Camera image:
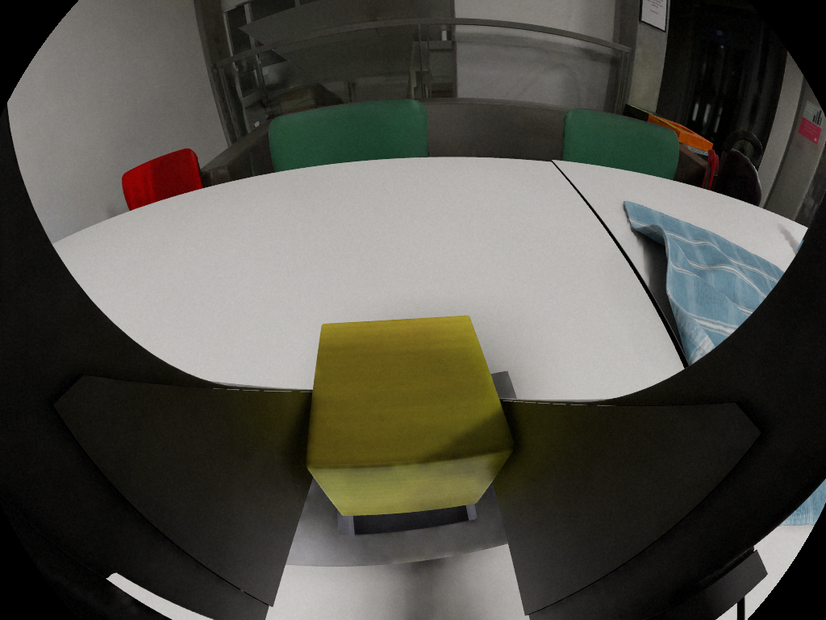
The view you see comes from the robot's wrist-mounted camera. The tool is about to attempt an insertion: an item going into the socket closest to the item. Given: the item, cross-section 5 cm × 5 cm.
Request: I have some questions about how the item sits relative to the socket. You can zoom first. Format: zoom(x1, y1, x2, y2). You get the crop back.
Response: zoom(230, 340, 510, 620)
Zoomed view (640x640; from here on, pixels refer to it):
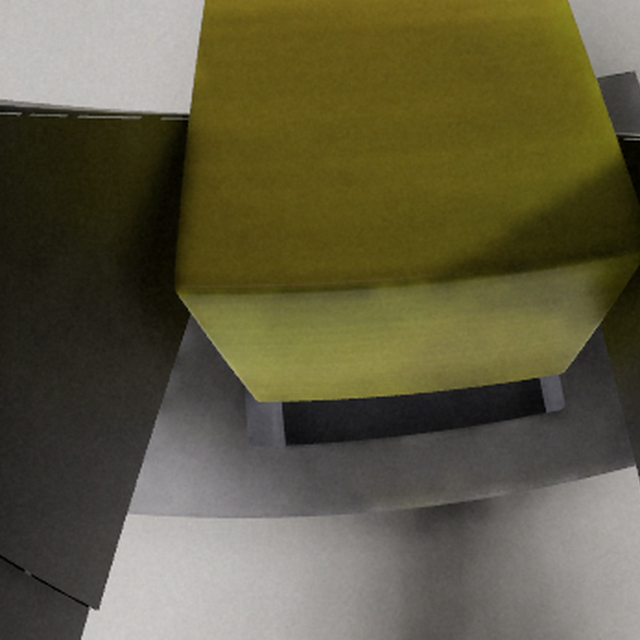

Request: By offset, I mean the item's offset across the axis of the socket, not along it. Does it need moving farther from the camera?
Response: No.

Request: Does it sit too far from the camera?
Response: Yes.

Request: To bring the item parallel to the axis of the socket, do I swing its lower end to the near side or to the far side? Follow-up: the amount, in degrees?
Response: far side, 6°

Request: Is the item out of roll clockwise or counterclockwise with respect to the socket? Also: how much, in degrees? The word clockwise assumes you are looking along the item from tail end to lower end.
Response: clockwise, 1°

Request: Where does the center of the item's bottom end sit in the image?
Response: [397, 259]

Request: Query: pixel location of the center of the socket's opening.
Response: [386, 290]

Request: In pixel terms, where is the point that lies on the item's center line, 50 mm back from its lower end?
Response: [395, 87]

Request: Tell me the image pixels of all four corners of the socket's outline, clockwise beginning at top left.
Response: [237, 174], [507, 138], [566, 408], [248, 447]

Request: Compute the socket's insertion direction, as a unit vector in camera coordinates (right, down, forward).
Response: [0.06, 0.68, 0.73]

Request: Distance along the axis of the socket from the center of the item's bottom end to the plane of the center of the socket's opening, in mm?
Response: 9 mm

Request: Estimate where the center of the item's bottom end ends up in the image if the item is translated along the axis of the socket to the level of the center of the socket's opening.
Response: [401, 273]

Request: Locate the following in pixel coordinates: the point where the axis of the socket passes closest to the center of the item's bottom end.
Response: [382, 278]
